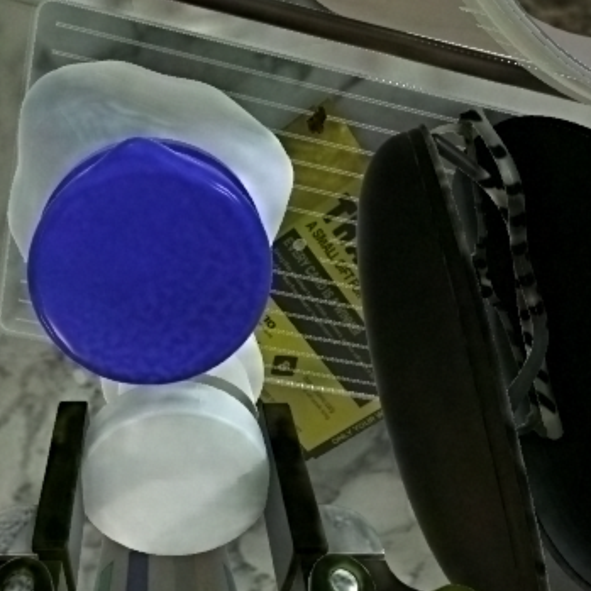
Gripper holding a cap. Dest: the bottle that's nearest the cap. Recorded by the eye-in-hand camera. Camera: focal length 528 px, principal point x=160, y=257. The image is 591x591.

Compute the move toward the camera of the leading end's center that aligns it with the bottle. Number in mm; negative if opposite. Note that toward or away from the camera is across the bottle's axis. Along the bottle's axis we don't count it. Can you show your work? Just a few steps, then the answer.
Leading end at x=173, y=454, bottle at x=187, y=433
Gap along the axis ≈ 11.2 mm
Pushed straight on, it lands at x=171, y=424
Its miss has a component of 10.1 px toward the camera
Scale that way ≈ 2.82 px/mm
Offset = 10.1 / 2.82 = 3.6 mm
Answer: -3.6

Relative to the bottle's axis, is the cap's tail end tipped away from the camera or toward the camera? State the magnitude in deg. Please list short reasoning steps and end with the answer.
Leading end at x=173, y=454
10 mm back along its center line: x=174, y=485
If it were straight, that would be at x=175, y=485
The difference has a component of 0.2 px toward the camera
At about 3.1 px/mm, that's 0.2 / 3.1 = 0.1 mm
Its tail end leans asin(0.1 / 10) = 1° that way, so its leading end points away from the camera
Answer: toward, 1°

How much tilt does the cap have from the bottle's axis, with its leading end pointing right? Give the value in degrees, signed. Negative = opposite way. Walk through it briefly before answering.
Leading end at x=173, y=454
10 mm back along its center line: x=174, y=485
If it were straight, that would be at x=175, y=485
The difference has a component of 0.5 px left
At about 4.16 px/mm, that's 0.5 / 4.16 = 0.1 mm
Its tail end leans asin(0.1 / 10) = 1° that way, so its leading end points right
Answer: +1

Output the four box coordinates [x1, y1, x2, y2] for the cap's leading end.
[82, 380, 263, 519]

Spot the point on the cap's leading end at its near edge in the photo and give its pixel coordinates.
x=166, y=379

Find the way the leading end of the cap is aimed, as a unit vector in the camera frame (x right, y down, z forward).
[-0.01, -0.40, 0.92]

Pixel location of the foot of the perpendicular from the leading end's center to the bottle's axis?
x=190, y=463
